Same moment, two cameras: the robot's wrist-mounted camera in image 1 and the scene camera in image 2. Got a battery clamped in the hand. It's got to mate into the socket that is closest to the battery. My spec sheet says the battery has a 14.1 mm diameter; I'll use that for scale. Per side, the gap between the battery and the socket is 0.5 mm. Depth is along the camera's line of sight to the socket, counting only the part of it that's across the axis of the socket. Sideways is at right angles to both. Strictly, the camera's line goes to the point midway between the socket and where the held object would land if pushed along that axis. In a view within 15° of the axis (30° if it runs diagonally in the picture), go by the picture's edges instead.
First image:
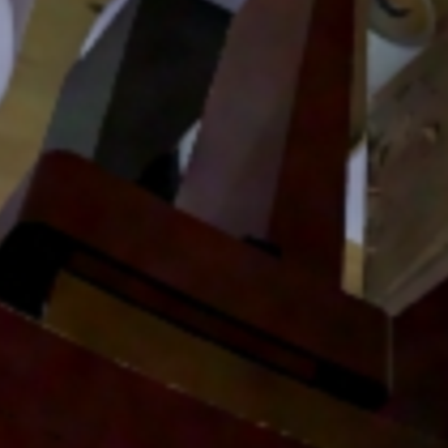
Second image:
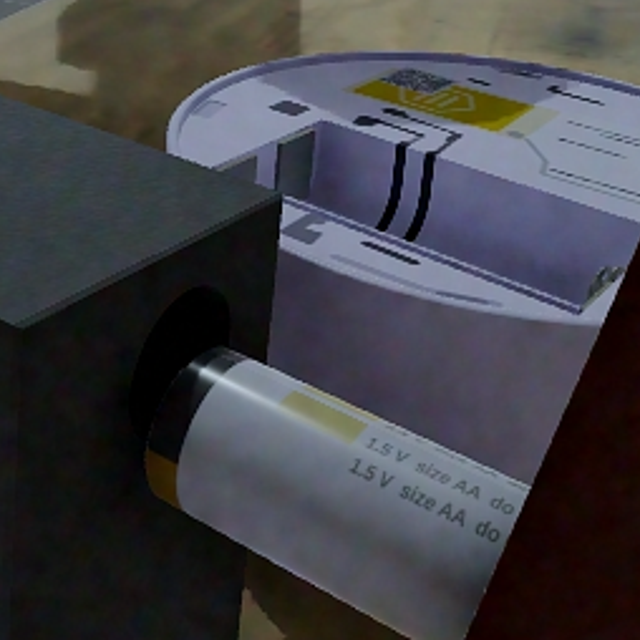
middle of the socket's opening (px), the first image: [183, 197]
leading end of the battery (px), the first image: [208, 177]
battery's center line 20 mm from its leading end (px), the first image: [275, 114]
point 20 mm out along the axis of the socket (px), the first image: [248, 139]
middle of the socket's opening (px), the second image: [182, 364]
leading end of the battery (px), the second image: [190, 419]
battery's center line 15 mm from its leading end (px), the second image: [335, 493]
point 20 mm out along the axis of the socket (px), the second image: [374, 454]
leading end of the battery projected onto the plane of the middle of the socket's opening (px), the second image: [164, 406]
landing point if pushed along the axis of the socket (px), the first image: [200, 185]
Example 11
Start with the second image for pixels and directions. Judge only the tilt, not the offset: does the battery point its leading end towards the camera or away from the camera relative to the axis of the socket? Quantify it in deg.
1° towards
